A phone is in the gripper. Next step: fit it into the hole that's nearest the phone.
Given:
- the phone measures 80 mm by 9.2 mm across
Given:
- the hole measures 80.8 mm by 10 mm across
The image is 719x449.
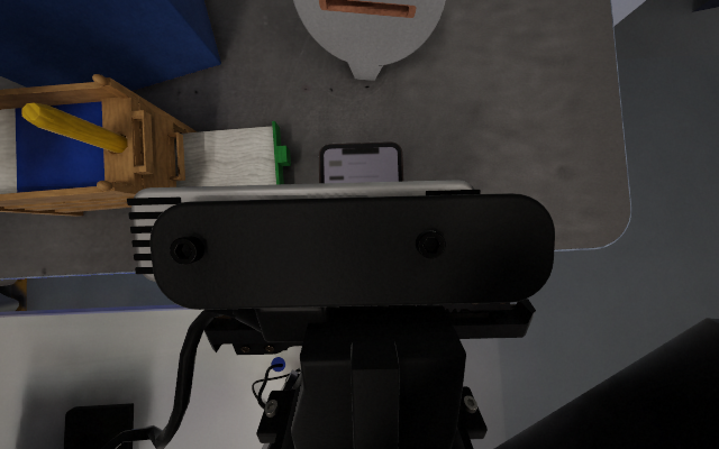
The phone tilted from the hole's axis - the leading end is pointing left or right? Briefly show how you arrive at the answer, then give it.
Leading end at [360, 143]
30 mm back along its center line: [361, 174]
If it were straight, that would be at [357, 174]
The difference has a component of 3.6 px right
At about 1.04 px/mm, that's 3.6 / 1.04 = 3.5 mm
Its rear end leans asin(3.5 / 30) = 7° that way, so its leading end points left
Answer: left
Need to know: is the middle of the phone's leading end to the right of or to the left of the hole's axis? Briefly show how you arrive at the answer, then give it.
Leading end at [360, 143], hole at [367, 7]
Gap along the axis ≈ 133.9 mm
Pushed straight in, it lands at [372, 11]
Its miss has a component of 5.6 px right
Scale that way ≈ 1.02 px/mm
Offset = 5.6 / 1.02 = 5.5 mm
Answer: right
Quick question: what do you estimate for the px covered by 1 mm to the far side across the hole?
1.1
